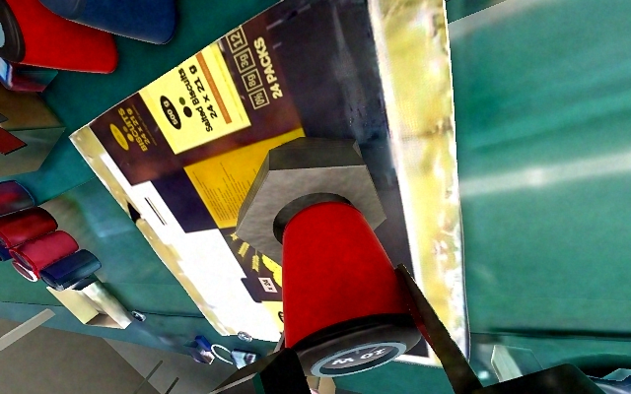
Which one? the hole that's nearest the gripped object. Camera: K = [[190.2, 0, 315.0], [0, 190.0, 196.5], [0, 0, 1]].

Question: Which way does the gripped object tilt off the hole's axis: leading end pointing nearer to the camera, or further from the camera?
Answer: Further
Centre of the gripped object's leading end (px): (325, 233)
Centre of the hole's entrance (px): (316, 226)
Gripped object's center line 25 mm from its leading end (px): (331, 257)
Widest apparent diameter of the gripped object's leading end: 84 px
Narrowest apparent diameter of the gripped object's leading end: 56 px
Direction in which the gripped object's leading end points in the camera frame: [-0.16, -0.59, 0.79]
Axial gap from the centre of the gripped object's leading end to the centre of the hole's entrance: 10.0 mm
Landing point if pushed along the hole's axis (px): (322, 225)
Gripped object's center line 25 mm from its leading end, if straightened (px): (332, 258)
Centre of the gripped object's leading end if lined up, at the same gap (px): (318, 234)
